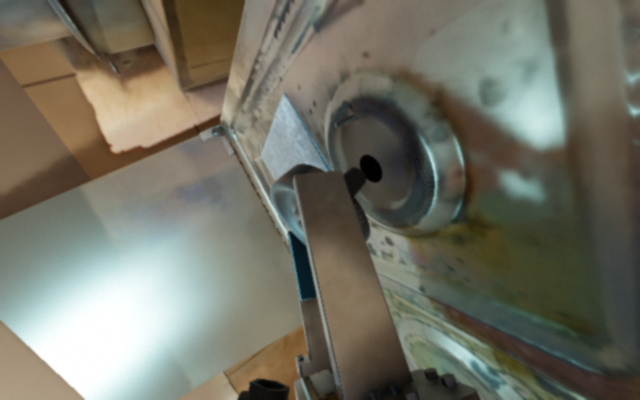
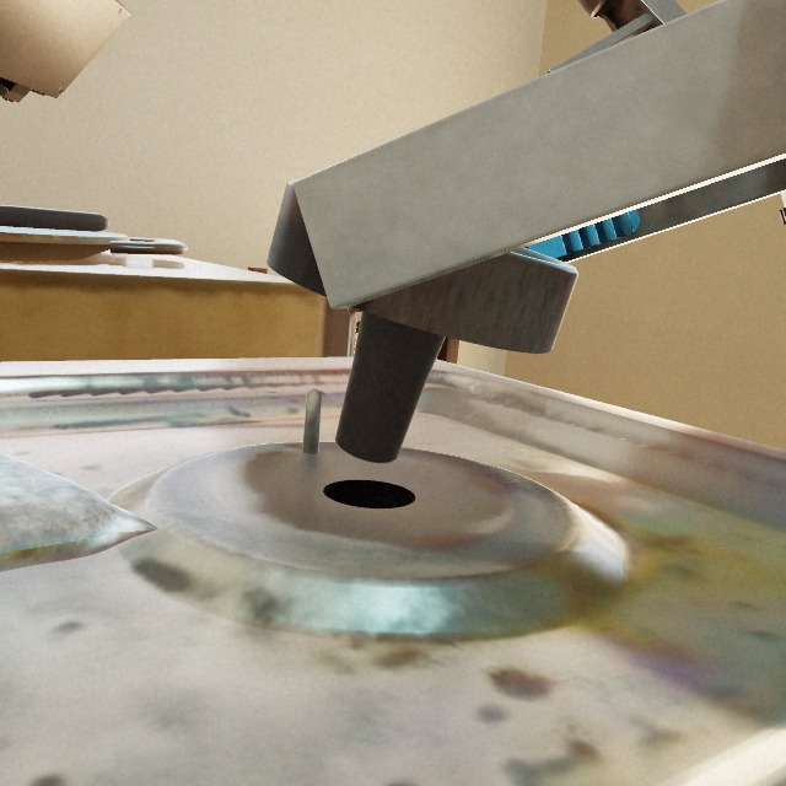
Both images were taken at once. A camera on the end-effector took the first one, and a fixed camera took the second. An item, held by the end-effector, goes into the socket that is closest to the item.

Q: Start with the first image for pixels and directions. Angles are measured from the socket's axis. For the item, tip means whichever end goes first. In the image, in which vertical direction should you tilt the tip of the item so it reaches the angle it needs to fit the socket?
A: Down
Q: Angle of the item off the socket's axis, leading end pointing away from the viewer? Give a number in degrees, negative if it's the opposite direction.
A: 4
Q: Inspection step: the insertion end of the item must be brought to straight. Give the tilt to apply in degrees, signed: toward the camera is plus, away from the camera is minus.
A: 4°
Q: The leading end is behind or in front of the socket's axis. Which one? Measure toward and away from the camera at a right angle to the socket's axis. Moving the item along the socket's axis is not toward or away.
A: behind
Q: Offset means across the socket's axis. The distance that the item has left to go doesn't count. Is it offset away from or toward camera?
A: Away
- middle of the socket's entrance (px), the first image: (370, 168)
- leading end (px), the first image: (358, 175)
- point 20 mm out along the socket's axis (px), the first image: (349, 181)
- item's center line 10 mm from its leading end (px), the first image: (349, 184)
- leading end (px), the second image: (365, 451)
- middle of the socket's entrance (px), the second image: (369, 493)
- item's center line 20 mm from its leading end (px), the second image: (390, 367)
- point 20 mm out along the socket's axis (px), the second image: (377, 408)
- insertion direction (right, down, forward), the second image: [-0.09, 0.98, 0.18]
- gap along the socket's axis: 10.3 mm
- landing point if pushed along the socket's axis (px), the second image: (361, 494)
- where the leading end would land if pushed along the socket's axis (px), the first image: (368, 169)
